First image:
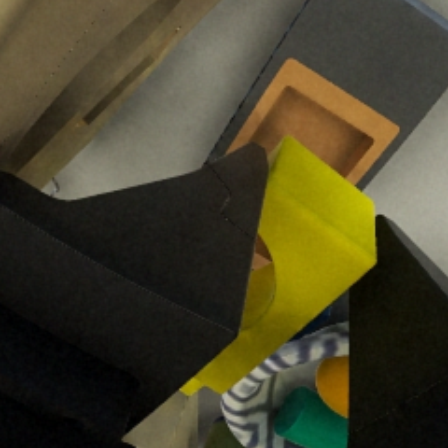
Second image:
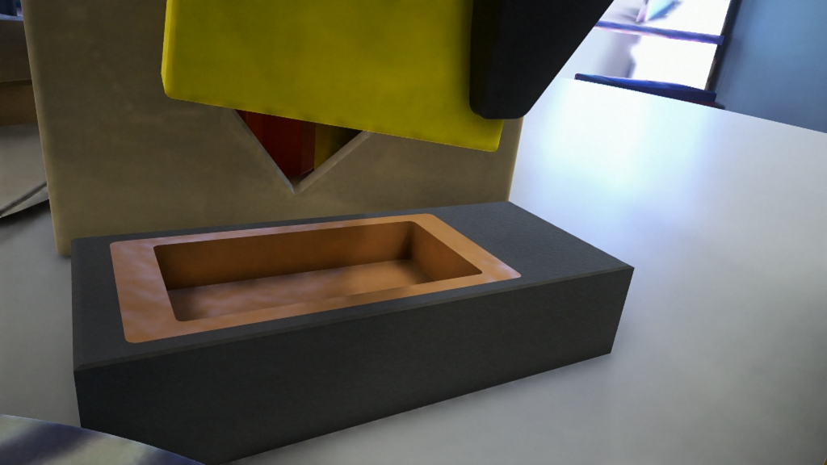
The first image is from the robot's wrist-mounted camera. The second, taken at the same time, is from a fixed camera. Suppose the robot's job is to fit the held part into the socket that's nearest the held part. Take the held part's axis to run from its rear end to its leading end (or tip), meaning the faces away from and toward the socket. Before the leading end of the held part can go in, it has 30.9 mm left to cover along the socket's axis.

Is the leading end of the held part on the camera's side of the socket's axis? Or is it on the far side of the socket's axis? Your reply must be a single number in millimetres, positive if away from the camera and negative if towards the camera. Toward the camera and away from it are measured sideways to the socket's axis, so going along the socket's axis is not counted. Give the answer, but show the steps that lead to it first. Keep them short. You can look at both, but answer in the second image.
The second image: leading end at (330, 116), socket at (322, 259)
The first image: leading end at (261, 242), socket at (279, 183)
Let g be the gap along the axis, d the offset away from the second image's camera, and s the offset to the right in the second image
s ≈ 0.2 mm
In the second image it looks 27.9 mm out along the axis: 0.91 g + 0.43 d = 27.9
In the first image it looks 0.2 mm across the axis (right is positive): -0.78 d + 0.62 s = 0.2
Solving: g = 30.7 mm, d = -0.1 mm
Answer: -0.1
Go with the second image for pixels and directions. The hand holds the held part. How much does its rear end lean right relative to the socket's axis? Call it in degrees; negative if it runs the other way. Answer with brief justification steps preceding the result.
Leading end at (330, 116)
20 mm back along its center line: (349, 9)
If it were straight, that would be at (336, 6)
The difference has a component of 13.0 px right
At about 5.52 px/mm, that's 13.0 / 5.52 = 2.4 mm
Its rear end leans asin(2.4 / 20) = 7° that way, so its leading end points left
Answer: 7
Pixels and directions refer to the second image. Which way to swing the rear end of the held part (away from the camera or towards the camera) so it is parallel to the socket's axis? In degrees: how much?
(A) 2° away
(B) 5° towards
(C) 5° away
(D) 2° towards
B
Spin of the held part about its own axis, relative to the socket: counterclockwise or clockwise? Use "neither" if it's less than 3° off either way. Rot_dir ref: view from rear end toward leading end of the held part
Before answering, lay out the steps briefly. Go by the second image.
Across its leading end, its midline runs from (161, 86) to (463, 139)
Matched to the socket, that would run from (163, 89) to (455, 136)
So it's rolled about 6° clockwise
Answer: Clockwise
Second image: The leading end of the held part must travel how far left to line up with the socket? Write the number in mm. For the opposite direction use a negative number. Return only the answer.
0.2
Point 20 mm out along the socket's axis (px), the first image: (268, 219)
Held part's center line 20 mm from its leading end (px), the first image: (249, 284)
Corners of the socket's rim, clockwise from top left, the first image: (286, 83), (376, 140), (273, 263), (197, 219)
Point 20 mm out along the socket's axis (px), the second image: (327, 170)
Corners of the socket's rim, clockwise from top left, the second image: (152, 245), (412, 220), (485, 273), (176, 323)
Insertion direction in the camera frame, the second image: [-0.11, 0.92, 0.37]
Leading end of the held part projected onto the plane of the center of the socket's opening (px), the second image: (323, 260)
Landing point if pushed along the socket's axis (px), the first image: (280, 183)
